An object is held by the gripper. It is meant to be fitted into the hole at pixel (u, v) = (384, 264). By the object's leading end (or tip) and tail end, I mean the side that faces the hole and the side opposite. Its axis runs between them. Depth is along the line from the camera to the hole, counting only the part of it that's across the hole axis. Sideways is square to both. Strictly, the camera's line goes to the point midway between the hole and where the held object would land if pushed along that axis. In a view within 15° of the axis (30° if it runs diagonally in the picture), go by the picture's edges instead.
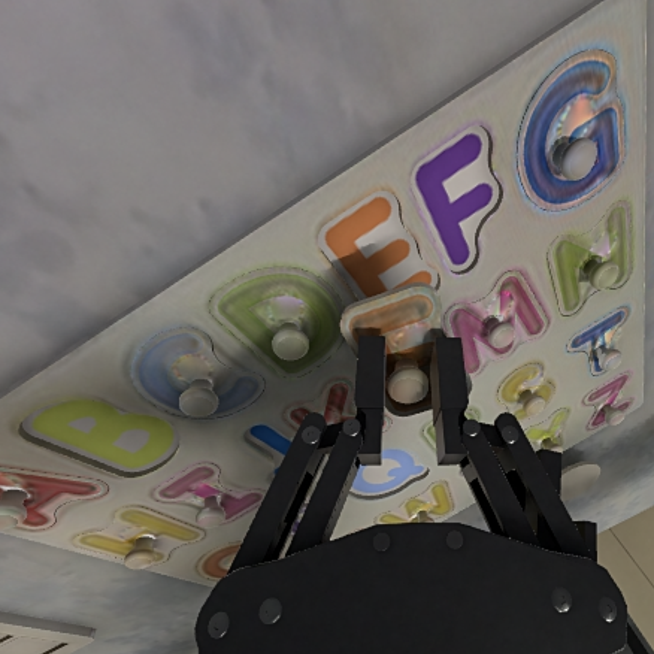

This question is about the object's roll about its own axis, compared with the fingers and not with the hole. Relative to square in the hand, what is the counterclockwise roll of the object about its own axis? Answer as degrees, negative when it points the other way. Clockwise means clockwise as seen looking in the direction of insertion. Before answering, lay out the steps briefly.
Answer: Across its leading end, its midline runs from (366, 369) to (456, 338)
Square in the fingers, that would run from (362, 353) to (457, 354)
So it's rolled about 23° counterclockwise
Answer: 23

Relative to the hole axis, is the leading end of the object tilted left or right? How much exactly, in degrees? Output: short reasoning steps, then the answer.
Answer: Leading end at (410, 354)
10 mm back along its center line: (412, 373)
If it were straight, that would be at (420, 373)
The difference has a component of 7.2 px left
At about 3.34 px/mm, that's 7.2 / 3.34 = 2.2 mm
Its tail end leans asin(2.2 / 10) = 13° that way, so its leading end points right
Answer: 13° right

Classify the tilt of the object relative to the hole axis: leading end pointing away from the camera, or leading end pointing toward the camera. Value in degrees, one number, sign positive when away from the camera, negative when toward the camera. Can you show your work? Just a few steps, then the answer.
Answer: Leading end at (410, 354)
10 mm back along its center line: (412, 373)
If it were straight, that would be at (420, 373)
The difference has a component of 3.7 px toward the camera
At about 2.43 px/mm, that's 3.7 / 2.43 = 1.5 mm
Its tail end leans asin(1.5 / 10) = 9° that way, so its leading end points away from the camera
Answer: 9

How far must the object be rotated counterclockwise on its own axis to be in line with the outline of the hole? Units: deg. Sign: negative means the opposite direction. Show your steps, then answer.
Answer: Across its leading end, its midline runs from (366, 369) to (456, 338)
Matched to the hole, that would run from (370, 374) to (453, 332)
So it's rolled about 8° clockwise
Answer: 8

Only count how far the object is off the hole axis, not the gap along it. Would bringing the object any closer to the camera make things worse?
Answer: No

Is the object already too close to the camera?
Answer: No

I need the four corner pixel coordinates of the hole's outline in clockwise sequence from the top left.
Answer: (308, 236), (387, 179), (446, 286), (381, 330)

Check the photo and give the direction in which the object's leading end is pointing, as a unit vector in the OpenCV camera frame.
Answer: [-0.06, -0.60, 0.80]

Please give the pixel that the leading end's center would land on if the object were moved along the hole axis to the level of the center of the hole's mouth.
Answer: (382, 301)
